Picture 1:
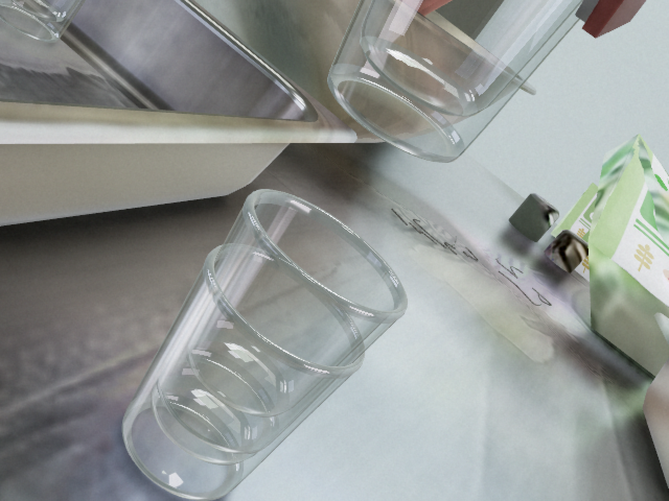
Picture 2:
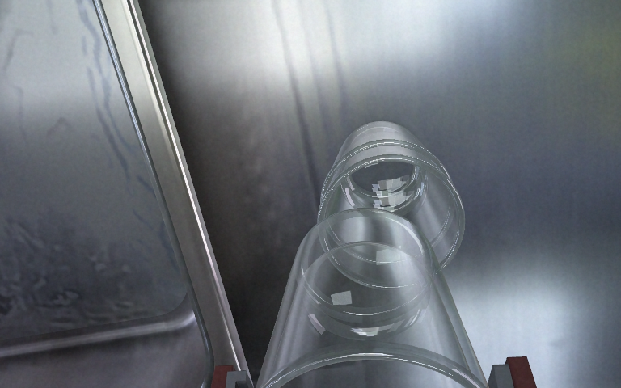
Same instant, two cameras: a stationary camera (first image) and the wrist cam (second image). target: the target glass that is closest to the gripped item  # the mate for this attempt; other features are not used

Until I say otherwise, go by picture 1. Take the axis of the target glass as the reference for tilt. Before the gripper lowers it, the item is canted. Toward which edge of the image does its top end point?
Left
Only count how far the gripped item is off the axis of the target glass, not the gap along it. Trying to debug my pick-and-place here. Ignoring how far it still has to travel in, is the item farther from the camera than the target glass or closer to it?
Farther
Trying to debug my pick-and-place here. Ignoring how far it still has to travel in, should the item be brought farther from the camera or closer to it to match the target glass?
Closer
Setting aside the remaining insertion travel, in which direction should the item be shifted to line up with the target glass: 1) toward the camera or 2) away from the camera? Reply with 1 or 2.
1
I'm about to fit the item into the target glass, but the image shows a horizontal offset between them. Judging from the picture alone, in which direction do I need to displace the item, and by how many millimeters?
Right, 7.4 mm.
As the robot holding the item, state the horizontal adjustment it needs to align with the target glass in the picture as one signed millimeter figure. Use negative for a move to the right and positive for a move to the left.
-7.4 mm
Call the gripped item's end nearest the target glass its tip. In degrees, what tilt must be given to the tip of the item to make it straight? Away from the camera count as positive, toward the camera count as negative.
-10°
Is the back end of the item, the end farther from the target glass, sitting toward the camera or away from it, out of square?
Toward the camera
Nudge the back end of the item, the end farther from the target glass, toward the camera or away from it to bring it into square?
Away from it
